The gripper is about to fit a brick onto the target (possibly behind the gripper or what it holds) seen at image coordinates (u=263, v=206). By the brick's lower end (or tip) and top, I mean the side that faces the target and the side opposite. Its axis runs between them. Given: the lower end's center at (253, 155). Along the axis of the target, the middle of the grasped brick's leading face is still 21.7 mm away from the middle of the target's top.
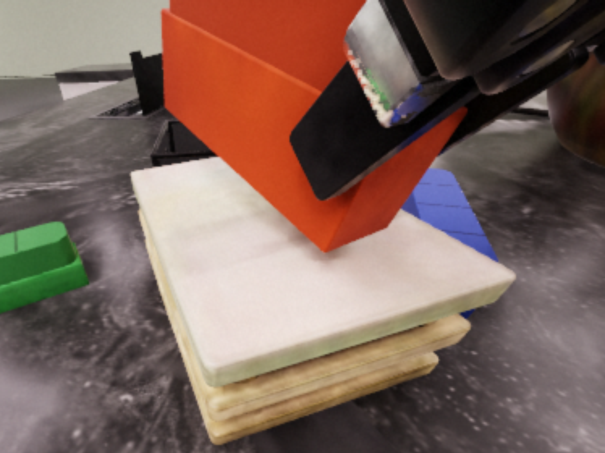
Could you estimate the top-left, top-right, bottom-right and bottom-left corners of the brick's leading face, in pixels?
(164, 107), (213, 99), (388, 227), (324, 253)

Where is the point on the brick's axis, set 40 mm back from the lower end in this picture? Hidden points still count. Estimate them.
(276, 37)

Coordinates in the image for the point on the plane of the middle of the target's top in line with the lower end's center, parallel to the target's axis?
(250, 202)

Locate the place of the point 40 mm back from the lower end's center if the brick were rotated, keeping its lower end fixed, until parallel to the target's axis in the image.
(261, 34)

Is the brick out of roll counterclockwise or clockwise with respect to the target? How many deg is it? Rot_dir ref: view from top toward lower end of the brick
counterclockwise, 11°

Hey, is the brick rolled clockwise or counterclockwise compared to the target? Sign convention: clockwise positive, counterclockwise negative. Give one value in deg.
-11

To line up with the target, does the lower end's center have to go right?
yes

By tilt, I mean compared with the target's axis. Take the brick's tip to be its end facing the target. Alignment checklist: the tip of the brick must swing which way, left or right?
right

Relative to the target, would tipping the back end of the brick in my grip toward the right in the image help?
No

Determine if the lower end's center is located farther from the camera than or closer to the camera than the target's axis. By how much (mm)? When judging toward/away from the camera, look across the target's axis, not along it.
farther, 4.8 mm

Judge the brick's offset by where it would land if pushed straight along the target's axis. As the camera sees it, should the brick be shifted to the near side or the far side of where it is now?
the near side

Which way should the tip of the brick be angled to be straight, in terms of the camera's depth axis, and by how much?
Toward the camera, 8°

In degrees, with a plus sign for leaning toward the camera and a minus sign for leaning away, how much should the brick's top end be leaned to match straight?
-8°
